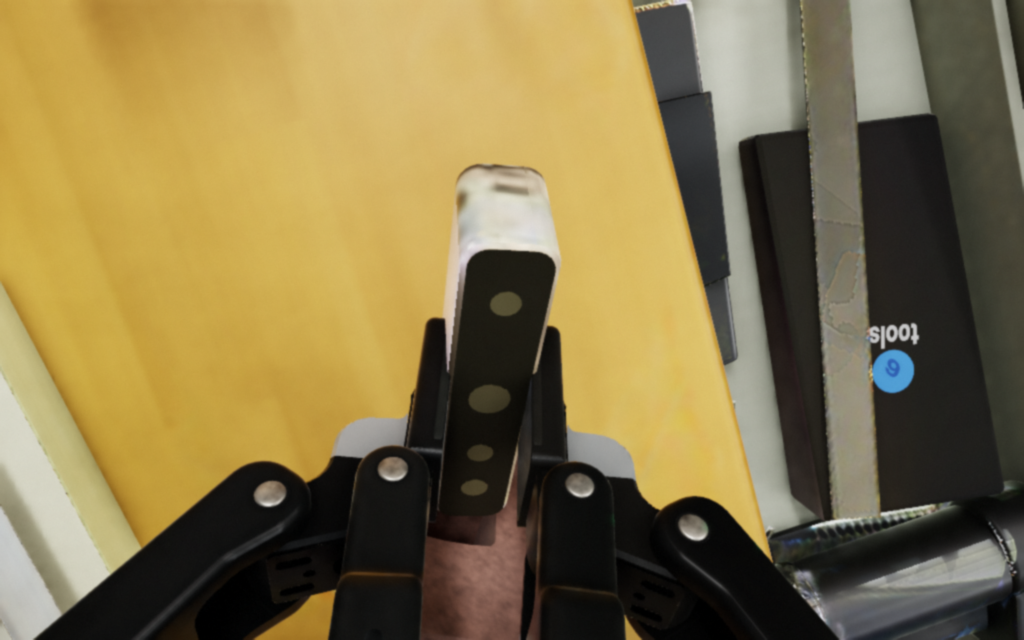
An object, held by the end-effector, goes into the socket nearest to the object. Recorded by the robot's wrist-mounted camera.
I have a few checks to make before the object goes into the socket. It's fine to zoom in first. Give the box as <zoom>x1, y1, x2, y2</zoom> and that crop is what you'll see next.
<zoom>270, 90, 820, 640</zoom>
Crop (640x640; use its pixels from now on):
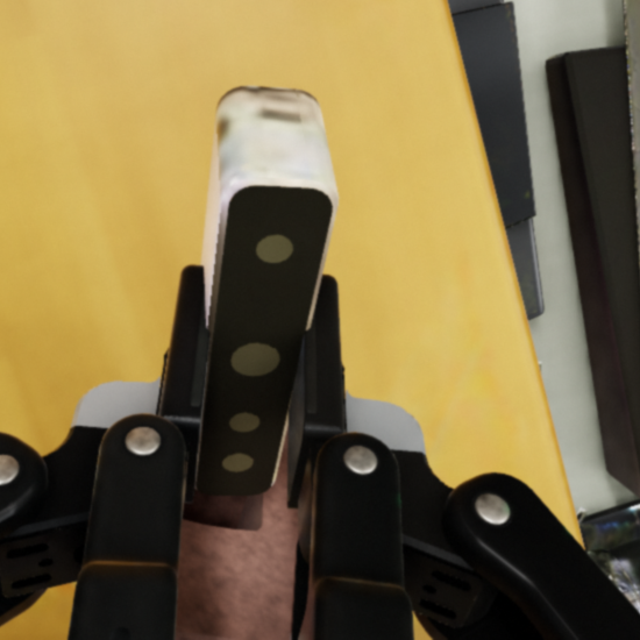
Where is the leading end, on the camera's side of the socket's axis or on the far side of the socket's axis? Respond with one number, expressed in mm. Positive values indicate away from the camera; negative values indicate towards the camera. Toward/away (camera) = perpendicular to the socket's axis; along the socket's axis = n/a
2.4
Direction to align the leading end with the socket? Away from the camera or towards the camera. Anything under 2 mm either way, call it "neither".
towards
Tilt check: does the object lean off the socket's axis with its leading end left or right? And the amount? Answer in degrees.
4 degrees right
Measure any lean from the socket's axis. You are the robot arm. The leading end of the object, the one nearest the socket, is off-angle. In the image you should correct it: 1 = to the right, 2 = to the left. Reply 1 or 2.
2
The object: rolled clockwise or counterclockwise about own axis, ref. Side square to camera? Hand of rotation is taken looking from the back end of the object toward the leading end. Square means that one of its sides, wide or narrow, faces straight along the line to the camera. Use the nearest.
counterclockwise
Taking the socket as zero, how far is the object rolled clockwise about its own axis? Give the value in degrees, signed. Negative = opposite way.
-7
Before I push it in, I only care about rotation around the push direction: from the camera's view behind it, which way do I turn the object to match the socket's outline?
Clockwise
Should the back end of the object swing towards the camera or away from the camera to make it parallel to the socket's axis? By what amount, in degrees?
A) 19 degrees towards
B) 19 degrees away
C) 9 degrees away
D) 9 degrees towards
C
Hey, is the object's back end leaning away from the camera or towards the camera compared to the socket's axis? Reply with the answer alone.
towards
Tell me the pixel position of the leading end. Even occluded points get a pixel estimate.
[228, 447]
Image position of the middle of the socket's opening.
[221, 478]
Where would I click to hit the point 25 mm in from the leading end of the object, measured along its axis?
[240, 371]
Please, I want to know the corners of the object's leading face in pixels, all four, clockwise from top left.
[193, 401], [258, 402], [266, 498], [194, 498]
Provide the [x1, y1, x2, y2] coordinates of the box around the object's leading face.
[193, 401, 266, 498]
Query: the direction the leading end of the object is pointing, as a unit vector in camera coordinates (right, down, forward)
[-0.13, 0.73, 0.67]
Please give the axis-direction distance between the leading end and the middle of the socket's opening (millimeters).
6.7
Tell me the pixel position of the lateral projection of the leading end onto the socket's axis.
[228, 456]
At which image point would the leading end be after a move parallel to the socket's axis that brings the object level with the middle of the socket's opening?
[222, 469]
